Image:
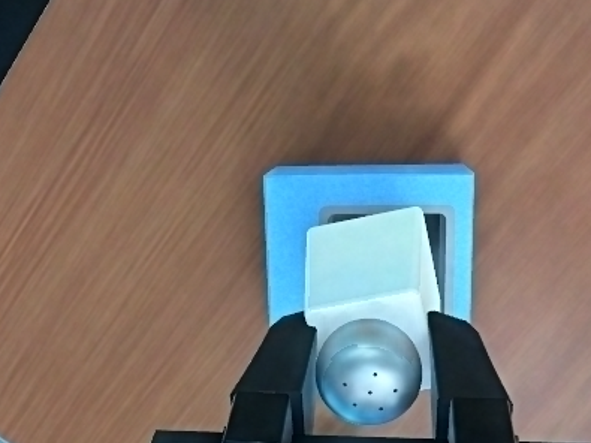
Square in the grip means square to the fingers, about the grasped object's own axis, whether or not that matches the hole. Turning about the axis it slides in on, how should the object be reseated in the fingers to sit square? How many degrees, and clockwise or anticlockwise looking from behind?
12 degrees clockwise
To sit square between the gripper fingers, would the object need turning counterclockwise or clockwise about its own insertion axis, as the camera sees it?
Clockwise
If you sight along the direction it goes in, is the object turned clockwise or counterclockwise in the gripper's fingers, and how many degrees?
Counterclockwise, 12 degrees
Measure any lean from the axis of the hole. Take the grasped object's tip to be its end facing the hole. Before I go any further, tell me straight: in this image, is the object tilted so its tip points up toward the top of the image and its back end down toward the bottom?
Yes
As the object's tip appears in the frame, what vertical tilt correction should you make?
Tip tilted down
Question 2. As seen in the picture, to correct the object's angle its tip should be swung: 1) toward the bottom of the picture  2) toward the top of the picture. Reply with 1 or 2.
1
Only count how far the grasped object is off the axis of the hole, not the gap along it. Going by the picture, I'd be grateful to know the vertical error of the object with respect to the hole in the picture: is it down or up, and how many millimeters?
Up, 6.4 mm
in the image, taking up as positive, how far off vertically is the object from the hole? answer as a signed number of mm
+6.4 mm
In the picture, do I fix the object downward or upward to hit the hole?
Fix it downward in the picture.
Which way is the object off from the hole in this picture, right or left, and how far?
Left, 4.2 mm
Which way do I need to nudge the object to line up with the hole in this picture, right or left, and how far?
Right, 4.2 mm
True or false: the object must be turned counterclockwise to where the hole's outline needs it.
False
